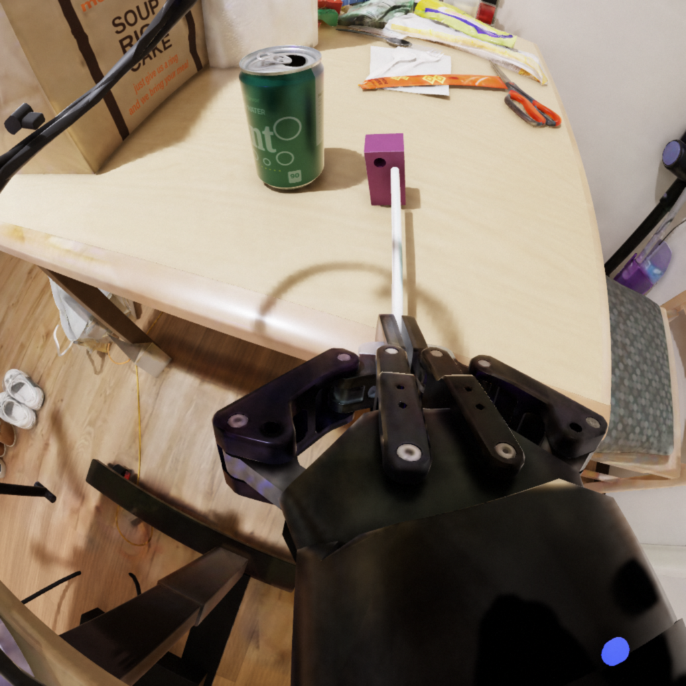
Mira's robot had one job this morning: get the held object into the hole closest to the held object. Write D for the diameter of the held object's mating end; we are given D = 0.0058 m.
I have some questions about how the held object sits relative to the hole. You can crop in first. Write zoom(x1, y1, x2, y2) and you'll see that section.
zoom(340, 130, 440, 230)
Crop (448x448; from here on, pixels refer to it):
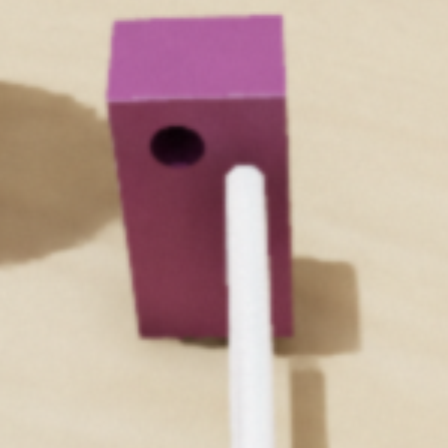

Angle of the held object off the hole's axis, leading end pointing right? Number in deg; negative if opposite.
-1

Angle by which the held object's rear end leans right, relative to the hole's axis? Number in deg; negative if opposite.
+1

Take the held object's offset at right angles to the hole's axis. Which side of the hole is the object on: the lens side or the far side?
the far side

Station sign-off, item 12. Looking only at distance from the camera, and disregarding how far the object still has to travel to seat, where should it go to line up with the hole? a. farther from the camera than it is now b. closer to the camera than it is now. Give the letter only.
b
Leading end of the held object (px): (244, 180)
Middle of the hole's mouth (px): (177, 147)
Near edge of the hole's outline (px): (177, 125)
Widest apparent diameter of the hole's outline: 55 px
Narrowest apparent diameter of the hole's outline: 41 px
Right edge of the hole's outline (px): (204, 147)
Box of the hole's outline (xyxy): [149, 126, 204, 167]
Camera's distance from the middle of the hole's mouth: 24.6 cm
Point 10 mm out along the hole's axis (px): (175, 186)
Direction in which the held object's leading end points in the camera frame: [0.07, -0.92, 0.38]

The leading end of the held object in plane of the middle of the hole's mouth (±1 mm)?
No
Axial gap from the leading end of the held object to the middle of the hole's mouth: 0.004 m
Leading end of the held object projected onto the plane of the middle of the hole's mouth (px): (244, 164)
